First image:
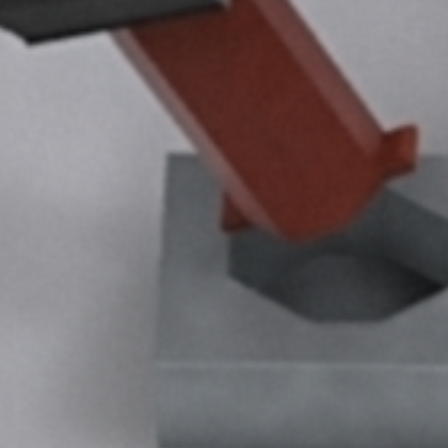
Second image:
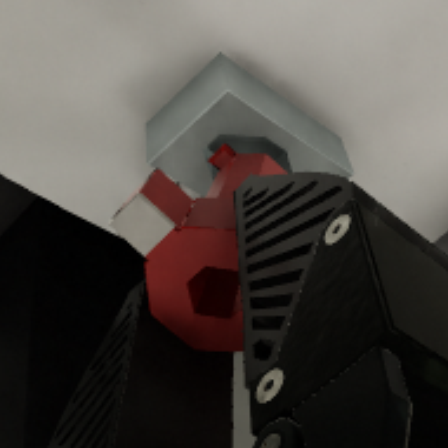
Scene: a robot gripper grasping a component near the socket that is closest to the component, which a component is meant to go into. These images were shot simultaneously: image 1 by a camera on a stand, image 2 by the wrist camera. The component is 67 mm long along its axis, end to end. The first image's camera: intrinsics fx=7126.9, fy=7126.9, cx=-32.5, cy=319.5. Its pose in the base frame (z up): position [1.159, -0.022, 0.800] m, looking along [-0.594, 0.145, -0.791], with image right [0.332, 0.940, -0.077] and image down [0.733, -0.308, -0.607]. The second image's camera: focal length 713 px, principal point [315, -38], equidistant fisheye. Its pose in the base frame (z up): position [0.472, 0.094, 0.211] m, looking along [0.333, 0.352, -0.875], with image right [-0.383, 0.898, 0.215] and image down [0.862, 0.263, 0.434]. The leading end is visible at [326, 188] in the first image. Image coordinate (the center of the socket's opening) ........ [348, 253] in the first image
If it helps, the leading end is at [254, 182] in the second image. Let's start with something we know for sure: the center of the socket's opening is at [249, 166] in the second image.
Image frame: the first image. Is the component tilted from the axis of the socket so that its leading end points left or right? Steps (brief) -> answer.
Leading end at [326, 188]
30 mm back along its center line: [216, 41]
If it were straight, that would be at [318, 44]
The difference has a component of 101.1 px left
At about 7.72 px/mm, that's 101.1 / 7.72 = 13.1 mm
Its tail end leans asin(13.1 / 30) = 26° that way, so its leading end points right
Final answer: Right

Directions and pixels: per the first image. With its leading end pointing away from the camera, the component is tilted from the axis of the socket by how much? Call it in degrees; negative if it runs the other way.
-9

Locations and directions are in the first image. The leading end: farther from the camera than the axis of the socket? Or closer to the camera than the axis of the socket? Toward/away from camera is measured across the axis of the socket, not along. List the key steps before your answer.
The first image: leading end at [326, 188], socket at [348, 253]
The second image: leading end at [254, 182], socket at [249, 166]
Let g be the gap along the axis, d the offset away from the first image's camera, and s the offset to the right in the first image
s ≈ -2.4 mm
In the first image it looks 8.8 mm out along the axis: 0.62 g + 0.79 d = 8.8
In the second image it looks 4.9 mm out along the axis: 0.68 g - 0.5 d + 0.54 s = 4.9
Solving: g = 11.0 mm, d = 2.5 mm
Final answer: Farther
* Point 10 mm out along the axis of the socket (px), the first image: [345, 207]
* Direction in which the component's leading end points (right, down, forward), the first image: [0.51, 0.63, 0.59]
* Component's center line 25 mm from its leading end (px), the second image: [243, 215]
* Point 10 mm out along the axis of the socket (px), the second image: [254, 188]
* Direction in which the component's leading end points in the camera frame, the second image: [0.03, -0.05, 1.00]
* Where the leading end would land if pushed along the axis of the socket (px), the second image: [249, 158]
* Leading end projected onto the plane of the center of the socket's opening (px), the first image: [329, 239]

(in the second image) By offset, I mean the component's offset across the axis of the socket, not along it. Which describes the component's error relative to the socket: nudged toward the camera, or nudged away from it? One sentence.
It's nudged toward the camera.

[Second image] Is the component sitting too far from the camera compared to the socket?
No
